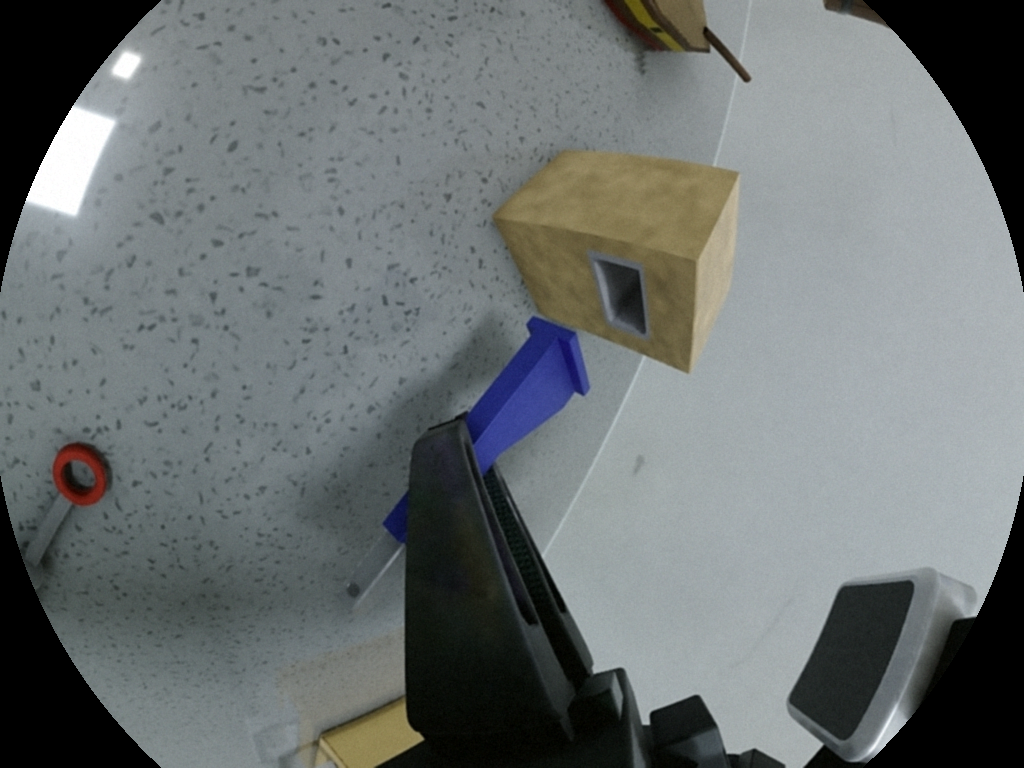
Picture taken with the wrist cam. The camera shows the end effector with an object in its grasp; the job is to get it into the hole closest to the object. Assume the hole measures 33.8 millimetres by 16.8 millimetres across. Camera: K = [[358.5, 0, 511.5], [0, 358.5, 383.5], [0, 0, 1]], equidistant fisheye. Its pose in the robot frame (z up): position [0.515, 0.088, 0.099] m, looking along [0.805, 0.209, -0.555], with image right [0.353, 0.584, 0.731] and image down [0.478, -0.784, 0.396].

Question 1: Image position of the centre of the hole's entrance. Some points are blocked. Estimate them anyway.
(622, 298)

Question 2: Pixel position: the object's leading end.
(564, 355)

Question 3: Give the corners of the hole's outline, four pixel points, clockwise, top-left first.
(592, 257), (638, 270), (646, 335), (608, 321)

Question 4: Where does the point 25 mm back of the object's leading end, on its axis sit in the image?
(519, 415)

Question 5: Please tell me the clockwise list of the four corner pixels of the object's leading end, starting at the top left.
(532, 314), (577, 332), (591, 390), (555, 373)

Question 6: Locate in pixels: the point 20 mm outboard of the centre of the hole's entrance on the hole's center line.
(593, 341)

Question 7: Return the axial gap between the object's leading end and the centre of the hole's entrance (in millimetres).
28.5

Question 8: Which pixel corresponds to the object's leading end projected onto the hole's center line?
(579, 361)

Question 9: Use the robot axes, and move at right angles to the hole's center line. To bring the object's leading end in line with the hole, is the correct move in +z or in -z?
+z

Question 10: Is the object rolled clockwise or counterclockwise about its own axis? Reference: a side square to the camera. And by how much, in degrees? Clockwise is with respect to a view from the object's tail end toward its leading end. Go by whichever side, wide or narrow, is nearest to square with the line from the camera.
29° counterclockwise

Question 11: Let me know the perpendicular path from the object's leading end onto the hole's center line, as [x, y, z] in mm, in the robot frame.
[-0.7, 0.0, 6.1]

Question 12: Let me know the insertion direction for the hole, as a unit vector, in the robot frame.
[0.00, 1.00, 0.00]

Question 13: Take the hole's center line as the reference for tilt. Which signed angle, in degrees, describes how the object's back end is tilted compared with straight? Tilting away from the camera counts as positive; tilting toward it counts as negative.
-3°

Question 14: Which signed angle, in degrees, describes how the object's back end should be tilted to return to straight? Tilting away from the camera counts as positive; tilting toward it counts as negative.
+3°

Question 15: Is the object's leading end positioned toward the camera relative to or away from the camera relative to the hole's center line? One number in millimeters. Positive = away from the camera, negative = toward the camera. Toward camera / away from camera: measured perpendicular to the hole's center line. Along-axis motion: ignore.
+3.5

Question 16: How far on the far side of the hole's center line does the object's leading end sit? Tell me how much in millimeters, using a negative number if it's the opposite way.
+3.5

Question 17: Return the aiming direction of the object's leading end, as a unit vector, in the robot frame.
[0.05, 1.00, -0.01]
